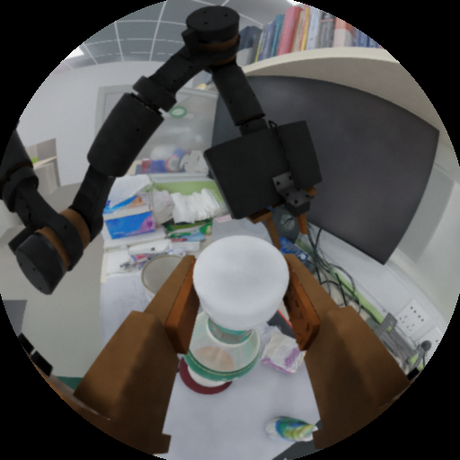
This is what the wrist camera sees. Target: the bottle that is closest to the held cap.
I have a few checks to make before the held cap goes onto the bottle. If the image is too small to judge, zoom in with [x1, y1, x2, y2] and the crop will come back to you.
[140, 220, 310, 390]
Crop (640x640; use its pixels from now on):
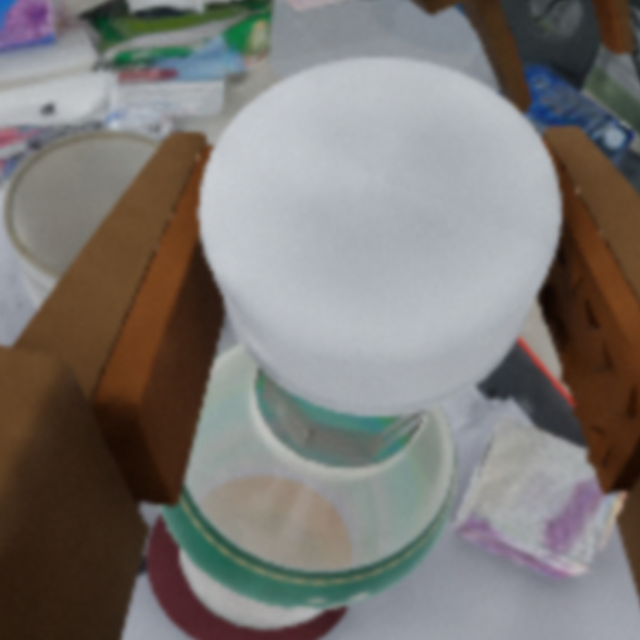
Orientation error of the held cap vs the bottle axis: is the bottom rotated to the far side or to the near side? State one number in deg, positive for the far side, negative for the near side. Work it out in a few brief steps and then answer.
Bottom at (378, 268)
10 mm back along its center line: (379, 219)
If it were straight, that would be at (402, 203)
The difference has a component of 20.0 px to the near side
At about 8.33 px/mm, that's 20.0 / 8.33 = 2.4 mm
Its back end leans asin(2.4 / 10) = 14° that way, so its bottom points to the far side
Answer: +14
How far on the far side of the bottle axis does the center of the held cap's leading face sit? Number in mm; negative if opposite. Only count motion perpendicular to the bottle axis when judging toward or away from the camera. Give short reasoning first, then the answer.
Bottom at (378, 268), bottle at (353, 363)
Gap along the axis ≈ 29.7 mm
Pushed straight on, it lands at (330, 391)
Its miss has a component of 34.2 px to the near side
Scale that way ≈ 6.21 px/mm
Offset = 34.2 / 6.21 = 5.5 mm
Answer: -5.5
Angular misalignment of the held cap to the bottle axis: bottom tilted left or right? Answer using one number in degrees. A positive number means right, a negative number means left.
+7
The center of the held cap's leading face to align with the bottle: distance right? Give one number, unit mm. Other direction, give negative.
+1.5
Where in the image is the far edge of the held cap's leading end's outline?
(418, 151)
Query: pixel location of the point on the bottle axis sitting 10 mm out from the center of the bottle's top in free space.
(368, 329)
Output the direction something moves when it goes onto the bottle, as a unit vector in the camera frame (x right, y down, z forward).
[-0.17, 0.83, 0.53]
